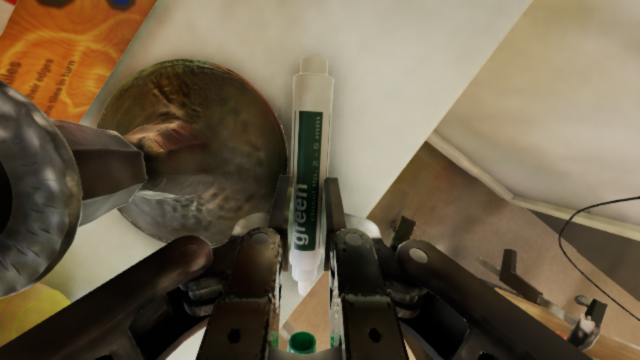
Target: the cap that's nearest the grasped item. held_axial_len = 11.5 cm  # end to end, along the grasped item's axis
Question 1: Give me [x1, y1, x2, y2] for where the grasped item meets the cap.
[230, 180, 410, 360]
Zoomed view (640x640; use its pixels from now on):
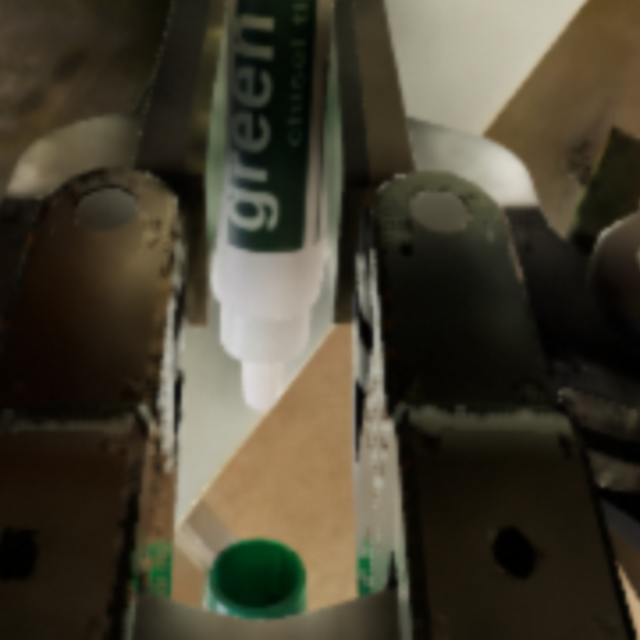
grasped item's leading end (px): (260, 409)
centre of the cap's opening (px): (257, 573)
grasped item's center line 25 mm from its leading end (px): (268, 259)
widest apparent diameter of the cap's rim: 85 px
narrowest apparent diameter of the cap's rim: 67 px
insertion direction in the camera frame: [-0.04, 0.99, 0.14]
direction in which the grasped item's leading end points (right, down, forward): [-0.06, 0.97, 0.24]
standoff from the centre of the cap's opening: 27 mm
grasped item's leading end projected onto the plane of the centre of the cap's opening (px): (255, 573)
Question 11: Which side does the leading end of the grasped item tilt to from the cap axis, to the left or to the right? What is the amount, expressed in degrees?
1 deg left
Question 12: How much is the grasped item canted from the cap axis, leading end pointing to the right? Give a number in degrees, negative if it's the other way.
-1
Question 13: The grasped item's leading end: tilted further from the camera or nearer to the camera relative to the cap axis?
further
